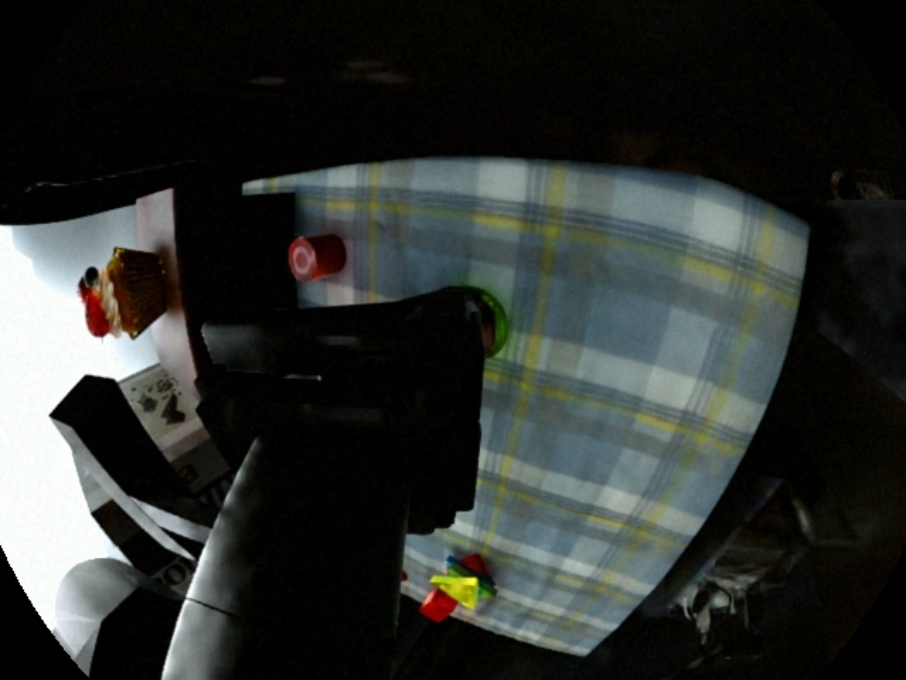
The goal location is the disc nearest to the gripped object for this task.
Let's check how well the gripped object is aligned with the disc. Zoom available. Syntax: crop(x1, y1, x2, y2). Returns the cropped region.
crop(390, 240, 540, 390)
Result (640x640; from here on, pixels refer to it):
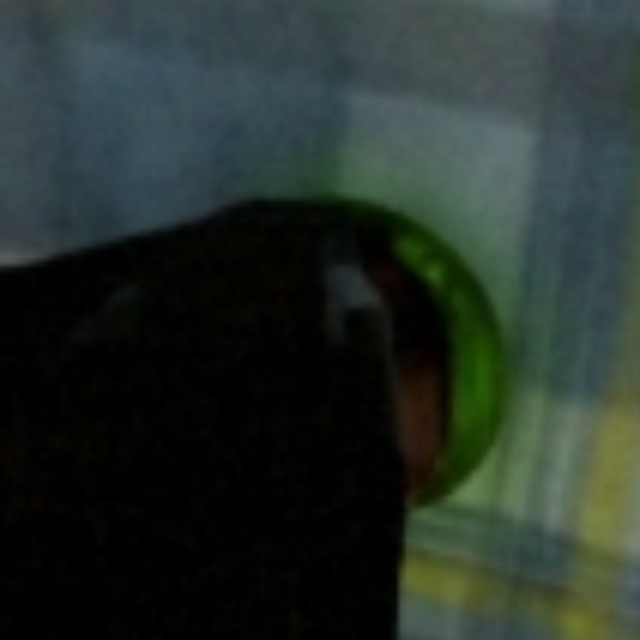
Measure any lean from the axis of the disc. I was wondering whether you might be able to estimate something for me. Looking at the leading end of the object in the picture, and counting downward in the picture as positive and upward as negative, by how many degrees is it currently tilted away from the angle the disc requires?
-10°
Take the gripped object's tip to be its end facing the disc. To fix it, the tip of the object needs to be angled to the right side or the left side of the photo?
It needs to be angled to the right side.
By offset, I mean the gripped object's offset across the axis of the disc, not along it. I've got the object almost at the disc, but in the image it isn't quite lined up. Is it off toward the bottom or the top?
top
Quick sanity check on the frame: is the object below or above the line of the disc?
Above
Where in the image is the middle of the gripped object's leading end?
[296, 365]
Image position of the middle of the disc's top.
[328, 370]
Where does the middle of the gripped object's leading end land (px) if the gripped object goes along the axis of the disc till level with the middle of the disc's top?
[310, 356]
